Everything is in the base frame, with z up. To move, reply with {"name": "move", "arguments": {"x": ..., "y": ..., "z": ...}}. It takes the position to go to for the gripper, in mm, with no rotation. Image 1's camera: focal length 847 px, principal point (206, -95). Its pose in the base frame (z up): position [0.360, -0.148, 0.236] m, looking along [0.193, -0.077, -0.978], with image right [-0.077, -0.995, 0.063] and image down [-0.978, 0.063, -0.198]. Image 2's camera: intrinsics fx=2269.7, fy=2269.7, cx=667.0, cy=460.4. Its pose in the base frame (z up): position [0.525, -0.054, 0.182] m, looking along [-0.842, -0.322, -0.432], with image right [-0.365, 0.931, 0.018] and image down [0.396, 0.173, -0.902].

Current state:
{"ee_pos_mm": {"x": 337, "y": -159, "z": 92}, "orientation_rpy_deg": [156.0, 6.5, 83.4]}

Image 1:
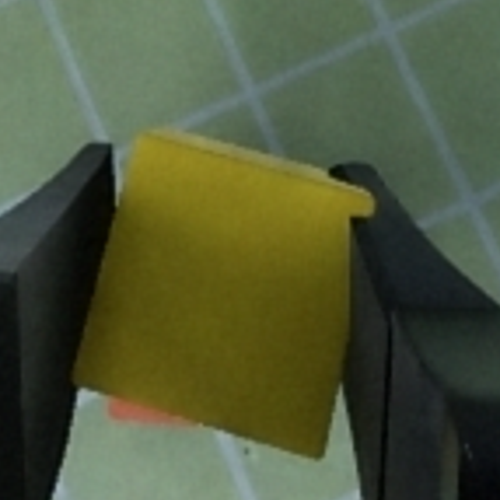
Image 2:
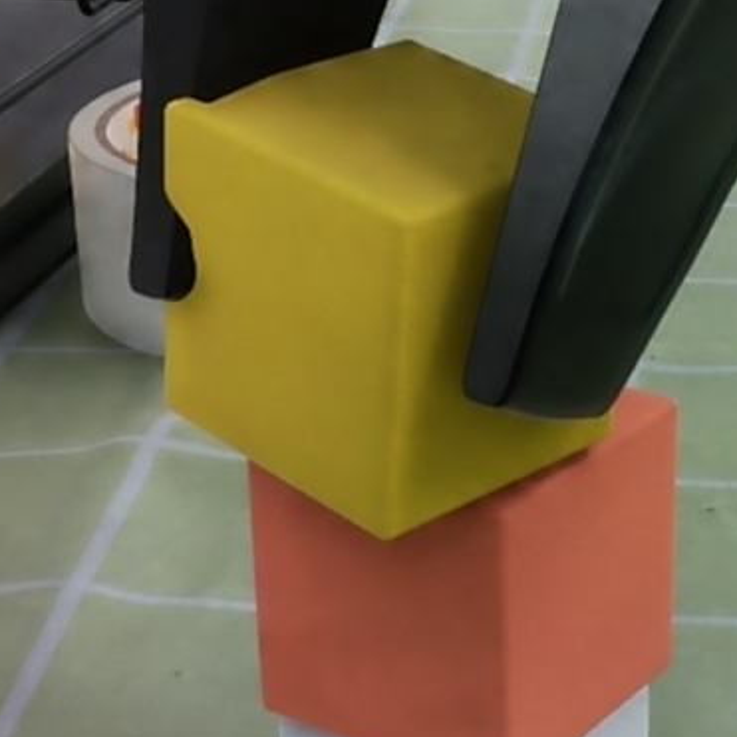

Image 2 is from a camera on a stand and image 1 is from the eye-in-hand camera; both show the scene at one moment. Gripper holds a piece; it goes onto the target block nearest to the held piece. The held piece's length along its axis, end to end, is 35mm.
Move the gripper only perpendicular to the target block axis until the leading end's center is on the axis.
{"name": "move", "arguments": {"x": 325, "y": -156, "z": 92}}
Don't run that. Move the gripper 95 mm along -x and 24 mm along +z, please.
{"name": "move", "arguments": {"x": 242, "y": -159, "z": 116}}
